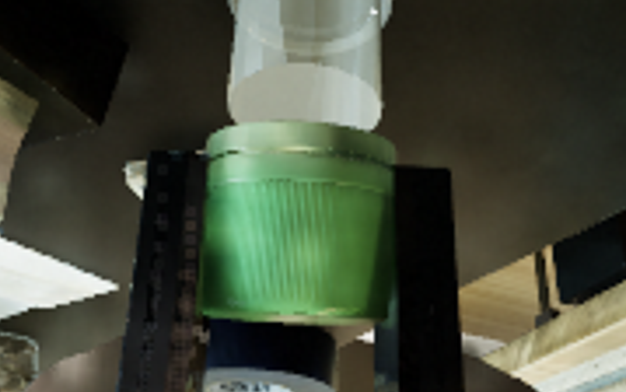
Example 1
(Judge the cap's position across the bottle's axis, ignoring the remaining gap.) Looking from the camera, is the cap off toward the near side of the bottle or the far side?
Far side
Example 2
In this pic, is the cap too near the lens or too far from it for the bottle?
Too far
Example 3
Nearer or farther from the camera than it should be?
farther
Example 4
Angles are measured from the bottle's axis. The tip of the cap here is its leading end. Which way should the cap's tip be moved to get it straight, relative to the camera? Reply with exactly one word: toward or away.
away
